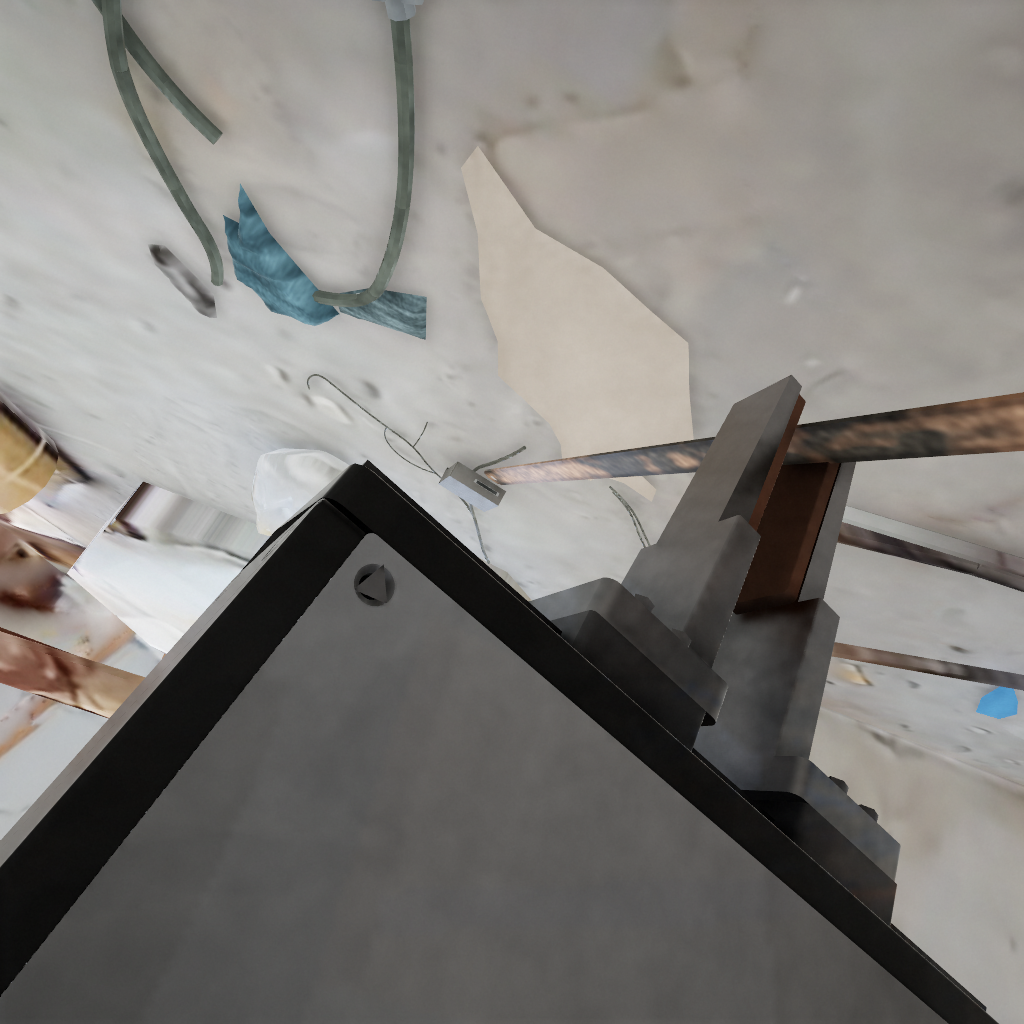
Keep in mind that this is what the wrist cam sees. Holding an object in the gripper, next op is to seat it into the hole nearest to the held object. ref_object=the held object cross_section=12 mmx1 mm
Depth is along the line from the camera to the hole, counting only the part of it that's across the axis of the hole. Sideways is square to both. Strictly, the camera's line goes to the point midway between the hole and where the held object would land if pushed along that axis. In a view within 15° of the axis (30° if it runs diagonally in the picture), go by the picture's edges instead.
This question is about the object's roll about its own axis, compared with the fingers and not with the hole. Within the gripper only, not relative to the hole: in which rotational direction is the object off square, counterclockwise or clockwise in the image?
Counterclockwise
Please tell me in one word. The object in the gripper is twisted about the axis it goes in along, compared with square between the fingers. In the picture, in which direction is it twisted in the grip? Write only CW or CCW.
CCW
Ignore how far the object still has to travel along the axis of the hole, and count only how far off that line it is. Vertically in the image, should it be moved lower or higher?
Lower
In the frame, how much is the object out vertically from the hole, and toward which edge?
4 mm, toward the top edge
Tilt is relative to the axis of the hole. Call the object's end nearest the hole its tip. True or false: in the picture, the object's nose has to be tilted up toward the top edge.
False
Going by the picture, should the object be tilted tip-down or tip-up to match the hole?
tip-down
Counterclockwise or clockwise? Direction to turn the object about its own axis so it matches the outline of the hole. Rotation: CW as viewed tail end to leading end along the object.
Counterclockwise
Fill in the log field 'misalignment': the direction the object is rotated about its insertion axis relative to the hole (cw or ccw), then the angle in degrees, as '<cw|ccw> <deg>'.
cw 6
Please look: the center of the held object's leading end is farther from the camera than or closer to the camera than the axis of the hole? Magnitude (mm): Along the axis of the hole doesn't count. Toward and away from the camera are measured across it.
3 mm farther
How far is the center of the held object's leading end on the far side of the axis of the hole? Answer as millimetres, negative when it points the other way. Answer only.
3
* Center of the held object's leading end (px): (490, 477)
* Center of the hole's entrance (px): (486, 487)
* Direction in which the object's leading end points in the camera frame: [-0.31, -0.02, 0.95]
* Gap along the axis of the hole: 3 mm
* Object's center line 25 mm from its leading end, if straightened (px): (504, 469)
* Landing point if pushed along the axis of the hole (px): (488, 478)
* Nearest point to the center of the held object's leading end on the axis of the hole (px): (488, 486)
